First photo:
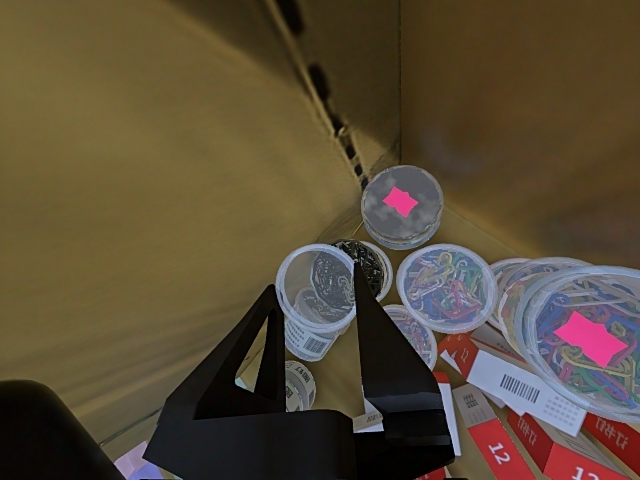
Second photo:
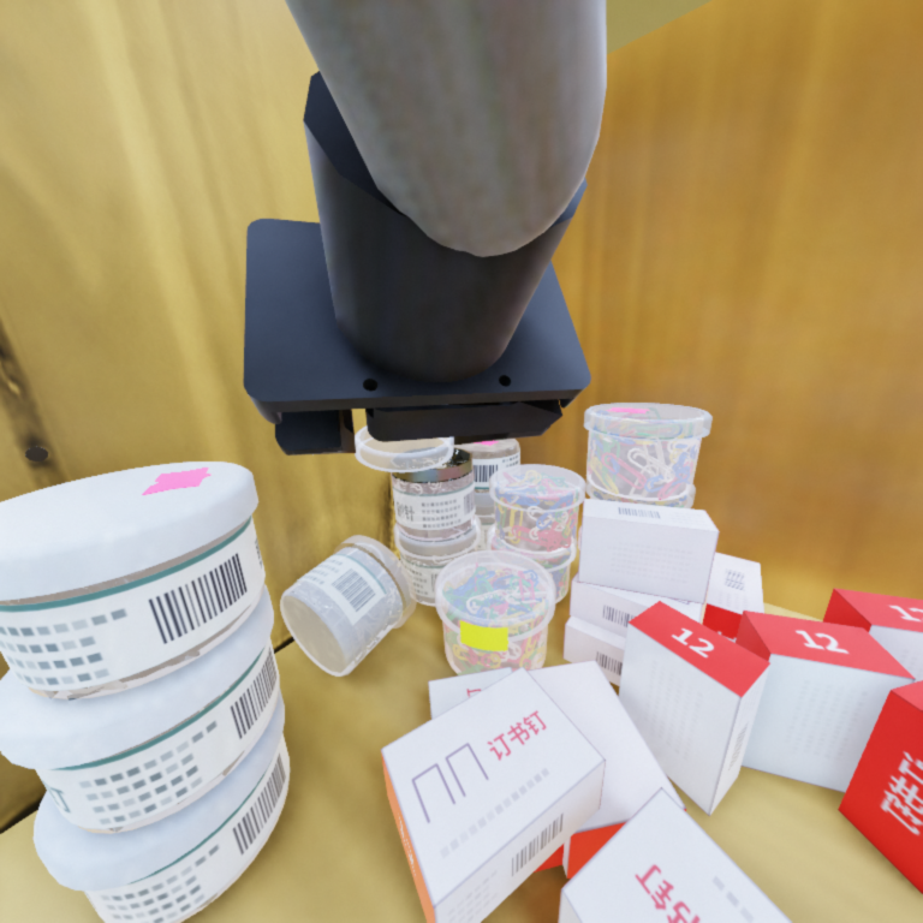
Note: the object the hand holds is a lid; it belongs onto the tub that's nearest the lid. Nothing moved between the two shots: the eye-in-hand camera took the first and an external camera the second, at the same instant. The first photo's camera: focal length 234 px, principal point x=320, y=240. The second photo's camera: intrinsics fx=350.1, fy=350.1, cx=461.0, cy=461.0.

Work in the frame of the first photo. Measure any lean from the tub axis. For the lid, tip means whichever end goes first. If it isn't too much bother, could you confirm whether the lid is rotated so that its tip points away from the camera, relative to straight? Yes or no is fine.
Yes

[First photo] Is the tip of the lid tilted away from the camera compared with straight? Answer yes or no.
yes

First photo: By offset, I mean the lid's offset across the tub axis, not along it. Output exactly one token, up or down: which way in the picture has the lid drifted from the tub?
down

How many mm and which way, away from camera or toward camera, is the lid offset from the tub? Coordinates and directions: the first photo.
15.7 mm away from the camera.

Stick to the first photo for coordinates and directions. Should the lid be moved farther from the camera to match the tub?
No

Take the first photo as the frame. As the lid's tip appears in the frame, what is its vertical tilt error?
Tip tilted up

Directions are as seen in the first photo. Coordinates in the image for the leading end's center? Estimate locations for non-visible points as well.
x=319, y=286

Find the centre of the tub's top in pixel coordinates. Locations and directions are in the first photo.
x=344, y=275

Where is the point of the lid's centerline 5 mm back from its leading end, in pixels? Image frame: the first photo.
x=317, y=288

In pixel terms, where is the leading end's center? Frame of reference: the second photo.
x=405, y=449

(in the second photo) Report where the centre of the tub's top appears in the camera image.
x=431, y=457

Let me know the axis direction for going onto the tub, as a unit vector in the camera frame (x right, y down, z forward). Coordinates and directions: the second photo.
[0.04, 0.95, 0.30]

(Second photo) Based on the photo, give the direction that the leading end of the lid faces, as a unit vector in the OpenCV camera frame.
[-0.04, 0.89, 0.45]

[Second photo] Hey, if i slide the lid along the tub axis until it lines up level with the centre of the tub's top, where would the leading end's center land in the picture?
x=406, y=461

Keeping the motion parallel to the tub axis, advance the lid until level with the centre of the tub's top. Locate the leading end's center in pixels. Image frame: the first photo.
x=323, y=285
